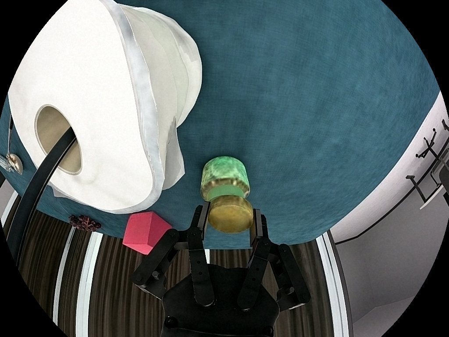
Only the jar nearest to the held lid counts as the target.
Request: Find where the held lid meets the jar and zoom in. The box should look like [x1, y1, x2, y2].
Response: [170, 160, 270, 260]
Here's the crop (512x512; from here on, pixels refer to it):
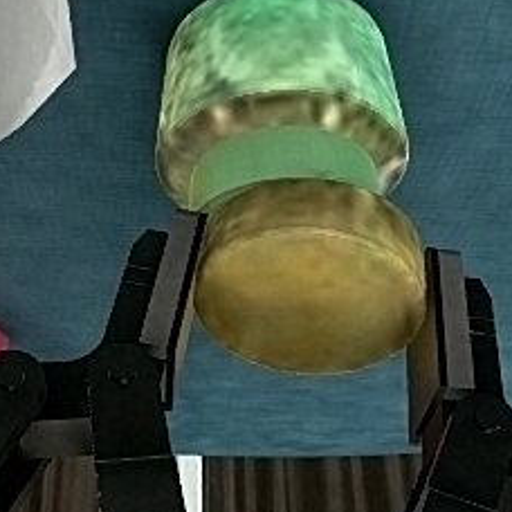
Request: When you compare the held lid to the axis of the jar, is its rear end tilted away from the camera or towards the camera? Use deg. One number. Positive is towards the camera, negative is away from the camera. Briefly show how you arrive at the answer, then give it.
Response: If it were straight, the held lid would be seen about 61° from end-on
It's seen about 48° from end-on
Its rear end leans 61 - 48 = 13° towards the camera, so its leading end points away from the camera
=> 13
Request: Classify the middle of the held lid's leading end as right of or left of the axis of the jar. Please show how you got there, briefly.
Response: Leading end at [312, 258], jar at [286, 233]
Gap along the axis ≈ 6.2 mm
Pushed straight on, it lands at [310, 233]
Its miss has a component of 24.3 px right
Scale that way ≈ 4.63 px/mm
Offset = 24.3 / 4.63 = 5.2 mm
=> right
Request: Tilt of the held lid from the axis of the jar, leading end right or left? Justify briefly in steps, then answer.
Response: Leading end at [312, 258]
10 mm back along its center line: [309, 294]
If it were straight, that would be at [315, 300]
The difference has a component of 6.2 px left
At about 4.9 px/mm, that's 6.2 / 4.9 = 1.3 mm
Its rear end leans asin(1.3 / 10) = 7° that way, so its leading end points right
=> right
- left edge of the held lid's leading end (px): [203, 254]
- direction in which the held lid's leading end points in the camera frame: [0.10, -0.54, 0.83]
